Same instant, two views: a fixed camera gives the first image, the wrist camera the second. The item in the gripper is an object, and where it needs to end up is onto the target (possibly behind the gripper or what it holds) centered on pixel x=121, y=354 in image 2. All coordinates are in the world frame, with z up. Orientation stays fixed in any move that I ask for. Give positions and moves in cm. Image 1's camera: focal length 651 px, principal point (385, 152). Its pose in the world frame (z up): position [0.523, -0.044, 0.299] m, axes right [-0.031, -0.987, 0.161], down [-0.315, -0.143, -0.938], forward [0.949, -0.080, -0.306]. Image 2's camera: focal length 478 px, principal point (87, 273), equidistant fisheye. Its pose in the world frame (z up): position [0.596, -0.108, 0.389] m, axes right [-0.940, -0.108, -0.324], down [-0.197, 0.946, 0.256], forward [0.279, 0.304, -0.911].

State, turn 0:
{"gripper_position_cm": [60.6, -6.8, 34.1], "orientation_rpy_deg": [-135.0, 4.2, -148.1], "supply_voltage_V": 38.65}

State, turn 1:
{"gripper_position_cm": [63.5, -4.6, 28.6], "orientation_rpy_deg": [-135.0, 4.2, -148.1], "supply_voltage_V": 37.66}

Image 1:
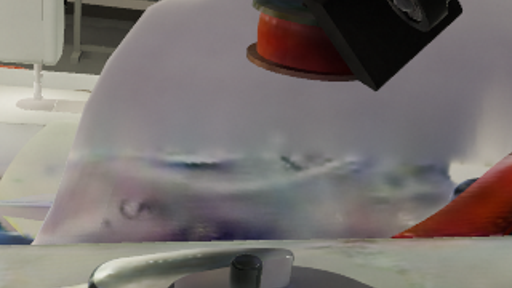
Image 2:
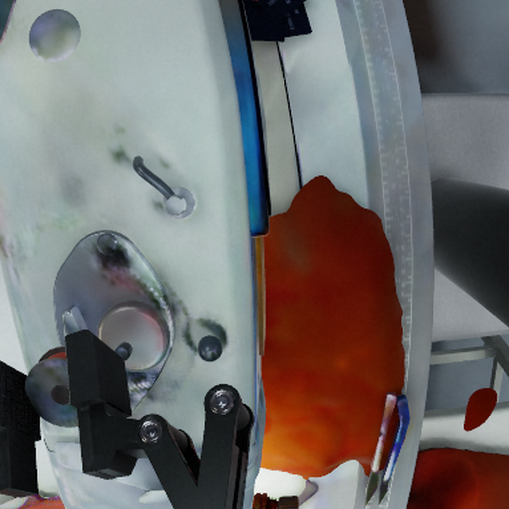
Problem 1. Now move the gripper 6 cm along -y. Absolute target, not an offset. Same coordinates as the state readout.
[63.5, -10.6, 28.6]
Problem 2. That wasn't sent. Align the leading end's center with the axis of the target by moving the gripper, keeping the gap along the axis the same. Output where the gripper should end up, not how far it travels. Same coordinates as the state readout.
[62.9, -4.0, 28.6]
